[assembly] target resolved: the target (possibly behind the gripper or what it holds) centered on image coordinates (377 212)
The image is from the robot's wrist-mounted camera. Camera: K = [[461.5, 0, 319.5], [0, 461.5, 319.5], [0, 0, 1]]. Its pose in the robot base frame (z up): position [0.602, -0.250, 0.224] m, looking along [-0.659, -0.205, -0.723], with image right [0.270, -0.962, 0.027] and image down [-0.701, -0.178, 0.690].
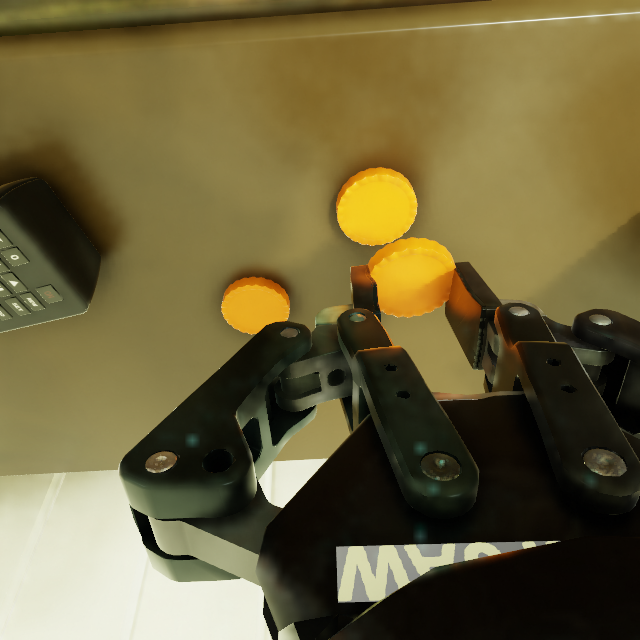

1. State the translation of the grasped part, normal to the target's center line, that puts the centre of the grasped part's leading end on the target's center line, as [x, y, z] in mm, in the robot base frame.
[4.0, 9.8, 0.0]

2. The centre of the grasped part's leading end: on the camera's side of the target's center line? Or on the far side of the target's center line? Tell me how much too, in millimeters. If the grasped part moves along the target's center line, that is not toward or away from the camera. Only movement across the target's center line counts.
far side, 8.7 mm

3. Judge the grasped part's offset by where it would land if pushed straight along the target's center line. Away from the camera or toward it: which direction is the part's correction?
Toward the camera.

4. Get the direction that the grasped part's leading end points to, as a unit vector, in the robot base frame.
[0.04, -0.01, -1.00]

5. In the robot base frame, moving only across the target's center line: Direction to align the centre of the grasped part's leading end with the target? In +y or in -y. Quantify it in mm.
+y, 9.8 mm

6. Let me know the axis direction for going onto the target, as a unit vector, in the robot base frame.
[0.00, 0.00, -1.00]

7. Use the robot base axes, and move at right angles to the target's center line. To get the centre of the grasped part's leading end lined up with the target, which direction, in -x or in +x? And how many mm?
+x, 4.0 mm

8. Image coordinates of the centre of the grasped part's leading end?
[408, 273]

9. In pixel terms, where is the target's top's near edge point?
[367, 176]

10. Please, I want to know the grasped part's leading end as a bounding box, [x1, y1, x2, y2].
[364, 236, 454, 305]

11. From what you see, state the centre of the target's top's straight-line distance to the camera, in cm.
19.0 cm

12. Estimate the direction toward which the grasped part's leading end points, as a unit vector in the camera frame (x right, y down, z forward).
[0.00, -0.71, 0.70]

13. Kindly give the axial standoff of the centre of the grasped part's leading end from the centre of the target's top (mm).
31.1 mm

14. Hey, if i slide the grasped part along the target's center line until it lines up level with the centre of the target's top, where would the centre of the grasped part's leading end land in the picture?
[396, 226]
